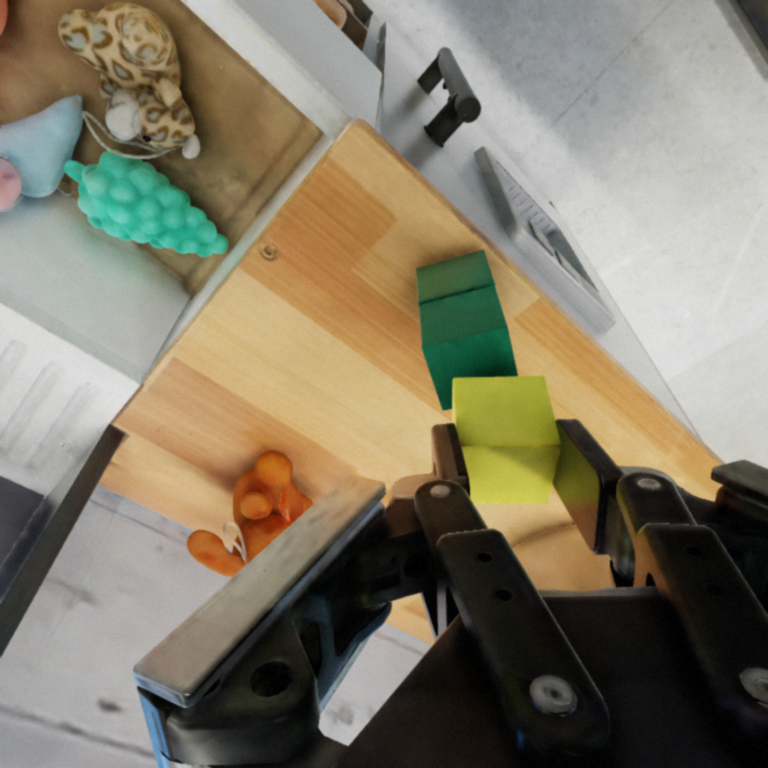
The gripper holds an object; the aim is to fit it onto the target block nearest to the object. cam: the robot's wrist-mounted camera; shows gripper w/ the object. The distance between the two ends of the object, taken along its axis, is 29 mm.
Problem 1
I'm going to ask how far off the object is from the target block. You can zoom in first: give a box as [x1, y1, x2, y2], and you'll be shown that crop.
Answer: [410, 300, 640, 530]
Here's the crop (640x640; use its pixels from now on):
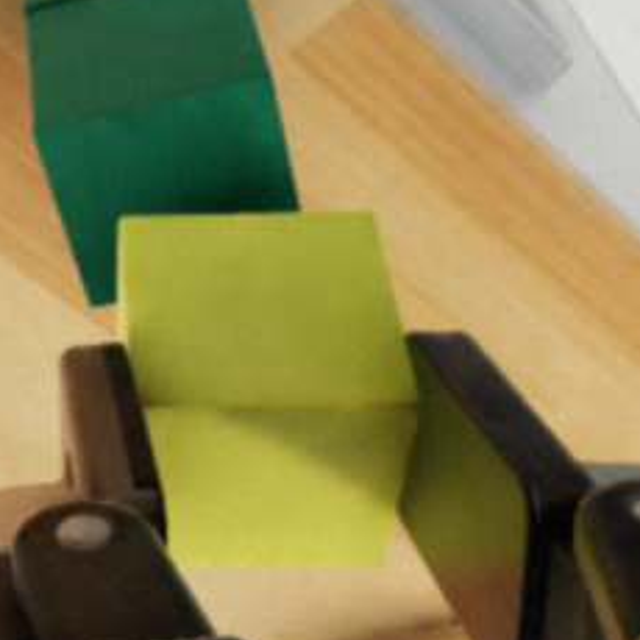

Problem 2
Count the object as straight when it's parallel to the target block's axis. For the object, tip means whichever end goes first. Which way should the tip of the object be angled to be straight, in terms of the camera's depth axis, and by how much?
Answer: Away from the camera, 4°

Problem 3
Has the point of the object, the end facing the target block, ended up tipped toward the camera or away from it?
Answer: Toward the camera

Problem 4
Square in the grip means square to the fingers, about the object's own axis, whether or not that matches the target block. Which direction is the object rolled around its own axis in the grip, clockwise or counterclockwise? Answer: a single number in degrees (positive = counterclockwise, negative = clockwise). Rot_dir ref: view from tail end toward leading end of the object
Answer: 1

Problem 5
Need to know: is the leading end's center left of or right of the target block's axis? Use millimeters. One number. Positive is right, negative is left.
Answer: 5

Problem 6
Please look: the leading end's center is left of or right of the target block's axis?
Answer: Right

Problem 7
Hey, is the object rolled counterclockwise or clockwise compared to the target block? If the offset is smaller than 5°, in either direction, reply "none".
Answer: Clockwise

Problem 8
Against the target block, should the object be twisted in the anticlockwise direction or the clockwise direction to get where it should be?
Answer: anticlockwise

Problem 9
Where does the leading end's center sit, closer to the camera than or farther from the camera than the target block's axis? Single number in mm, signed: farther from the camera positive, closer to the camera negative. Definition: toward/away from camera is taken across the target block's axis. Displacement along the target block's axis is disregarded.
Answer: 9

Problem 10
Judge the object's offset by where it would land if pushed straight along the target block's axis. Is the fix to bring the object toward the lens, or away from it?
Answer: Toward the lens, 9 mm.

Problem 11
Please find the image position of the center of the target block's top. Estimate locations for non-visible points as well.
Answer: (176, 200)

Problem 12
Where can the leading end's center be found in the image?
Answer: (237, 297)

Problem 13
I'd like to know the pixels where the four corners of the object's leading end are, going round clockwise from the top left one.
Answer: (119, 213), (374, 208), (344, 374), (114, 377)

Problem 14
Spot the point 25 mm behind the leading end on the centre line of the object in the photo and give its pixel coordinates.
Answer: (260, 460)

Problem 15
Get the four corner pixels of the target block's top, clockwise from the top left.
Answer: (30, 136), (273, 74), (313, 261), (89, 312)

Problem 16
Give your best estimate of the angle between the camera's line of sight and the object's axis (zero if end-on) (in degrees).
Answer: 46°

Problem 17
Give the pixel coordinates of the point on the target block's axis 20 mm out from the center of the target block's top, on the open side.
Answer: (196, 306)

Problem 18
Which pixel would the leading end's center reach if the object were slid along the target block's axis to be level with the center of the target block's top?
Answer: (226, 249)

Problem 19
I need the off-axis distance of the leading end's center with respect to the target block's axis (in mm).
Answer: 11 mm
